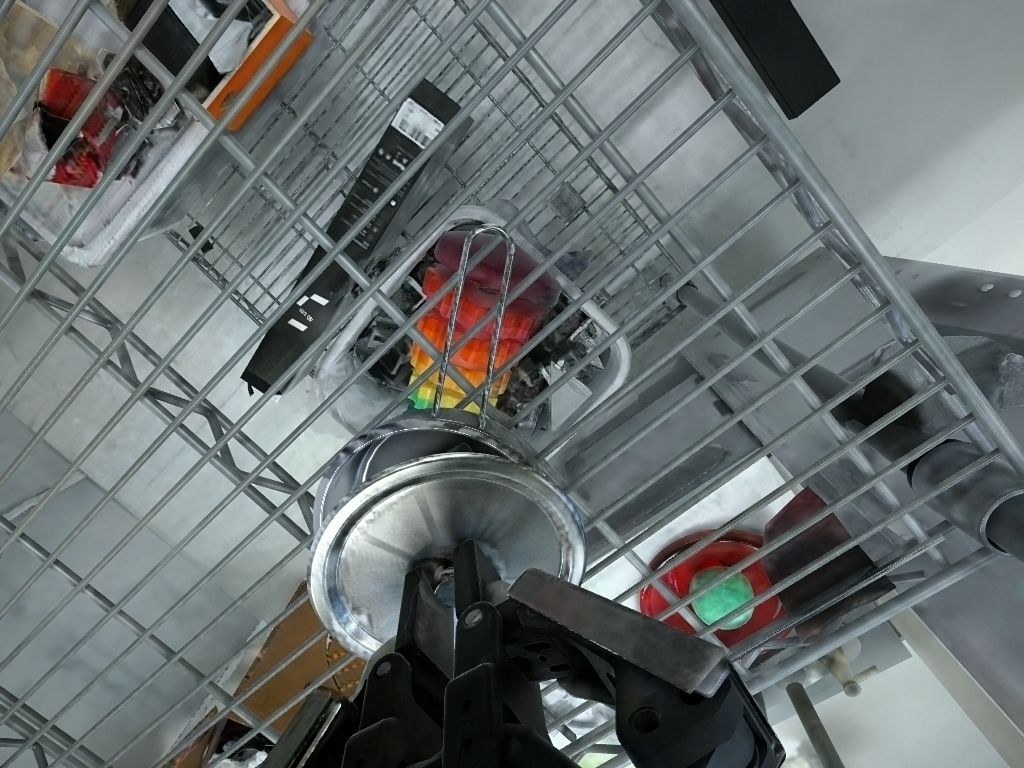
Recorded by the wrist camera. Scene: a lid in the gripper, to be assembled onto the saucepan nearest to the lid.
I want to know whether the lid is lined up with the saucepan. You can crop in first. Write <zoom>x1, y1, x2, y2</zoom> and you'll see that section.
<zoom>170, 298, 640, 768</zoom>
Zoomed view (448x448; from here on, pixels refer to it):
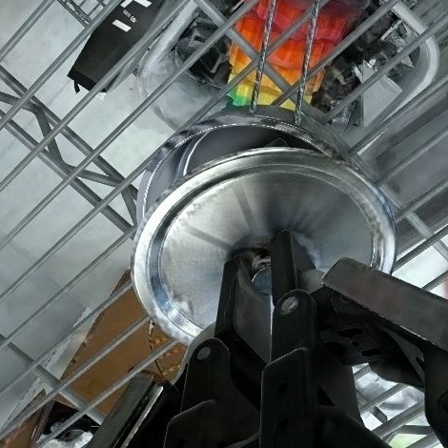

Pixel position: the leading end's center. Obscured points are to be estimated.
(269, 260)

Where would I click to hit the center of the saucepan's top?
(252, 227)

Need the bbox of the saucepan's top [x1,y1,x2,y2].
[135, 116, 371, 323]

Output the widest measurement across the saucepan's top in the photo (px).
239 px

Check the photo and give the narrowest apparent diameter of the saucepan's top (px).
203 px

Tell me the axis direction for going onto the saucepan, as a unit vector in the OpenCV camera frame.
[0.07, -0.31, 0.95]

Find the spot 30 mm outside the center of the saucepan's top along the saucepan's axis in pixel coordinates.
(235, 275)

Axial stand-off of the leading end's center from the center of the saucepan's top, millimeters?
19 mm

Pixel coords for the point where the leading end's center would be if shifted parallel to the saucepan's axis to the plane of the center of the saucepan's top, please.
(277, 230)

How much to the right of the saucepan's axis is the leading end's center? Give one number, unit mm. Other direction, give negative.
11

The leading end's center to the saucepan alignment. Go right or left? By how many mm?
left, 11 mm

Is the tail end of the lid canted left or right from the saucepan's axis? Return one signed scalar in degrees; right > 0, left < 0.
15

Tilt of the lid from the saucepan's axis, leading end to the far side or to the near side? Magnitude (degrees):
near side, 1 deg
